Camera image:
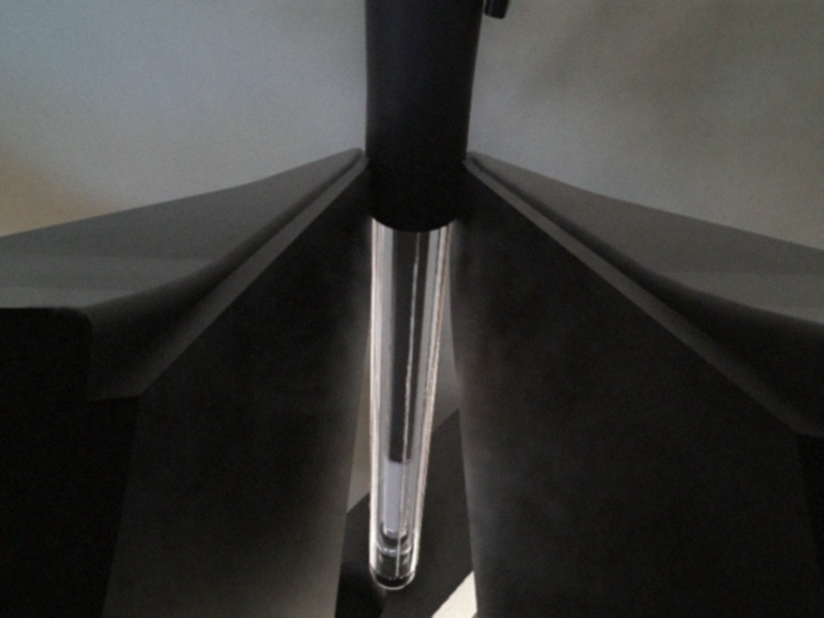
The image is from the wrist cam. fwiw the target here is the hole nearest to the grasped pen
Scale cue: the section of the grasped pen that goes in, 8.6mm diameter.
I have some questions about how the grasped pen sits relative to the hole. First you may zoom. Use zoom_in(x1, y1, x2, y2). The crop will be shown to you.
zoom_in(280, 398, 500, 618)
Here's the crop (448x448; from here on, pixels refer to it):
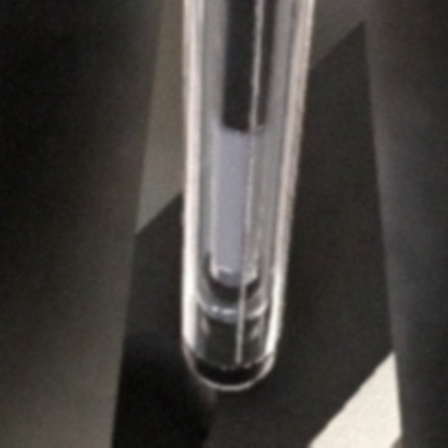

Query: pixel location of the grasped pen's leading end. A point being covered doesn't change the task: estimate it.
x=229, y=351

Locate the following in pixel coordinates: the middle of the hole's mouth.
x=145, y=401

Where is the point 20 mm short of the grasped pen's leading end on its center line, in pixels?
x=236, y=229

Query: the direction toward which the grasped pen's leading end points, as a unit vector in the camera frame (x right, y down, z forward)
[-0.04, 0.72, 0.69]

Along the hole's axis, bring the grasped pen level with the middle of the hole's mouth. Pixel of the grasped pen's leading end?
x=229, y=359

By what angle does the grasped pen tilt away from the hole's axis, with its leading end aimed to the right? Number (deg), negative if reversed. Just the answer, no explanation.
1

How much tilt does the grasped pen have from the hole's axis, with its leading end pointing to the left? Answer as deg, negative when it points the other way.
-1

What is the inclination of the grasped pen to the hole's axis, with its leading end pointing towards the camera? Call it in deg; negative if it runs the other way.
5

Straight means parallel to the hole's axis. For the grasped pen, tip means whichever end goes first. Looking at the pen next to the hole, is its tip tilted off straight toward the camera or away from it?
Its tip is tilted off toward the camera.

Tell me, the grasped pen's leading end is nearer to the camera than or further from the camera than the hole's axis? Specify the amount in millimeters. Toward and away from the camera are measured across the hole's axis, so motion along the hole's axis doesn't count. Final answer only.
further, 4 mm
